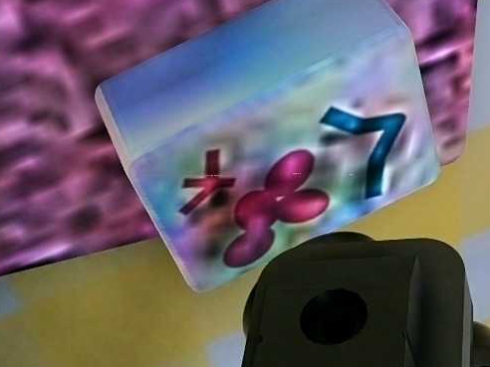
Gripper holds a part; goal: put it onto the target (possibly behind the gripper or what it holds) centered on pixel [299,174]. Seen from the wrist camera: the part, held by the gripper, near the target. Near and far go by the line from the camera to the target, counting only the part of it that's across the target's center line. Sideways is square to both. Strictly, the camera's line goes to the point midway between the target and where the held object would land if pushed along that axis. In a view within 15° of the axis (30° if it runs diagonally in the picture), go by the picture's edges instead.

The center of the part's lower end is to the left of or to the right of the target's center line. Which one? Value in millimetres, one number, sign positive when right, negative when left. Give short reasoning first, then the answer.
Leading end at [315, 293], target at [299, 174]
Gap along the axis ≈ 21.0 mm
Pushed straight on, it lands at [259, 193]
Its miss has a component of 44.0 px left
Scale that way ≈ 7.07 px/mm
Offset = 44.0 / 7.07 = 6.2 mm
=> -6.2
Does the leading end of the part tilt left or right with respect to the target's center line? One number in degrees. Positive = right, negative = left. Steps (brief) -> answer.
Leading end at [315, 293]
10 mm back along its center line: [351, 346]
If it were straight, that would be at [345, 349]
The difference has a component of 6.0 px right
At about 8.22 px/mm, that's 6.0 / 8.22 = 0.7 mm
Its rear end leans asin(0.7 / 10) = 4° that way, so its leading end points left
=> -4
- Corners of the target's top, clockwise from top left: [123, 168], [412, 28], [449, 179], [198, 303]
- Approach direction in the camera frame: [-0.36, -0.63, 0.69]
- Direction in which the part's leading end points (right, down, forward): [-0.43, -0.60, 0.68]
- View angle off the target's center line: 45 degrees
